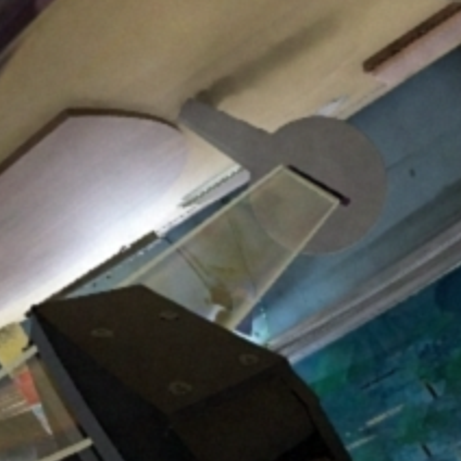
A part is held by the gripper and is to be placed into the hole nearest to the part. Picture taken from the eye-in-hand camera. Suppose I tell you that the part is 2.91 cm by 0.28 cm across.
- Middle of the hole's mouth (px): (318, 185)
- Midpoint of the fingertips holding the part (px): (90, 329)
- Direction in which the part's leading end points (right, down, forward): [0.37, -0.21, 0.91]

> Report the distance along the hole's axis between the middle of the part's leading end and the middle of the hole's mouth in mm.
Hard to tell when looking along the axis: probably 21 to 47 mm. A look from the side would help.
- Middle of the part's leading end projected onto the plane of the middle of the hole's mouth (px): (313, 182)

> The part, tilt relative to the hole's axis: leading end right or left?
Right

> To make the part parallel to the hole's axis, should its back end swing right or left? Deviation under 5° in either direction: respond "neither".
Right

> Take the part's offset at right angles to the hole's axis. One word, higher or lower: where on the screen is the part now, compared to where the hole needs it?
higher

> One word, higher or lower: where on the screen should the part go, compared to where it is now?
lower

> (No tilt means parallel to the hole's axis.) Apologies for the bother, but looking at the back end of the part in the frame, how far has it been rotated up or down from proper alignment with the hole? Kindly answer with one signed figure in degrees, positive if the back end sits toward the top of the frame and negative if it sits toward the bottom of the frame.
-14°

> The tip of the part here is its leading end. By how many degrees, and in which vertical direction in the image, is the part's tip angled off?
14° up
